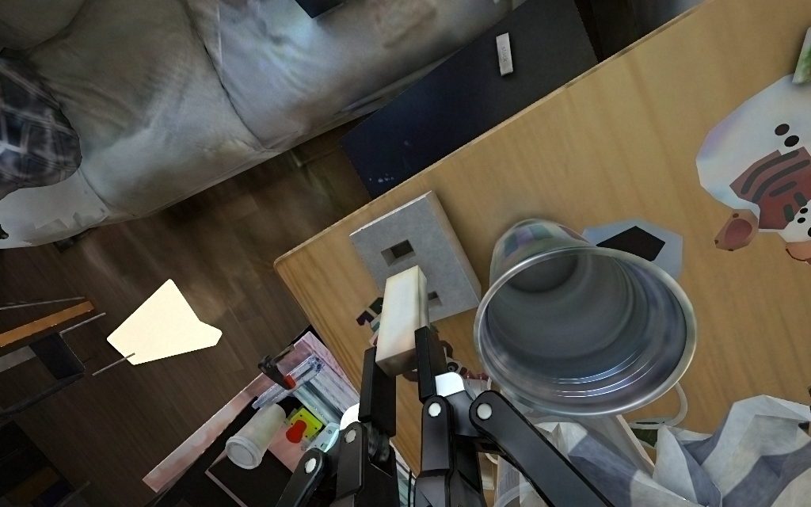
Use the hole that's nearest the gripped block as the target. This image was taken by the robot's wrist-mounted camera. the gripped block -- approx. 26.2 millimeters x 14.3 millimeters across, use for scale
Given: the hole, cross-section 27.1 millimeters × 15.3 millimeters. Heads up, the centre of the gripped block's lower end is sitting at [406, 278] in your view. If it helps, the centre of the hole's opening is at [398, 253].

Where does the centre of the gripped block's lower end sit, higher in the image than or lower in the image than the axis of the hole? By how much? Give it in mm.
lower, 8.2 mm
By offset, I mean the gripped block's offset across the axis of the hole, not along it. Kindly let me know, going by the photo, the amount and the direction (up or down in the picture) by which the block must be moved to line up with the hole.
Up, 8.2 mm
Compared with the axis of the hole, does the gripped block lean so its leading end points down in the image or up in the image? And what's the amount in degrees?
up, 10 degrees
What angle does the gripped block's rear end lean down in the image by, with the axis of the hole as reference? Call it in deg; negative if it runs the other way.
10
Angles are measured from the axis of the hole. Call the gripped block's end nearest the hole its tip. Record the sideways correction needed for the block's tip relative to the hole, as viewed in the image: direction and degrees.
Right, 12°
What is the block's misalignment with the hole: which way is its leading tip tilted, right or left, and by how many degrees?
Left, 12 degrees
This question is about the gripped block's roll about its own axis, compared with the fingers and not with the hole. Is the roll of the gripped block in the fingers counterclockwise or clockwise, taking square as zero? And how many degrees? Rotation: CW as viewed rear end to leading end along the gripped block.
clockwise, 1 degree
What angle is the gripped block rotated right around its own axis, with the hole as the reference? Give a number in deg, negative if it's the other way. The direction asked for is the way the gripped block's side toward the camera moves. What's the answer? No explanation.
2
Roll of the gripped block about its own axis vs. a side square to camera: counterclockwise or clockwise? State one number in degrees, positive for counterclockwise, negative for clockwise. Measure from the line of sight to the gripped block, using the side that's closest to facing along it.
30
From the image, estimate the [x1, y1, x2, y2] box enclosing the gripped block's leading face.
[386, 264, 426, 292]
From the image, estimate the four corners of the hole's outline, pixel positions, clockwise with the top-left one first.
[380, 251], [407, 239], [416, 255], [388, 267]
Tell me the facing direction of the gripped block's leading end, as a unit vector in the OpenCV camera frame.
[0.03, -0.49, 0.87]
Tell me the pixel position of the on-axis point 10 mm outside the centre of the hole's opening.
[394, 257]
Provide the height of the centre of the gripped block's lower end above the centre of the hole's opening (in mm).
29.8 mm
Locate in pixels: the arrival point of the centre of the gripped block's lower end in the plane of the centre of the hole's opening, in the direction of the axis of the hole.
[415, 264]
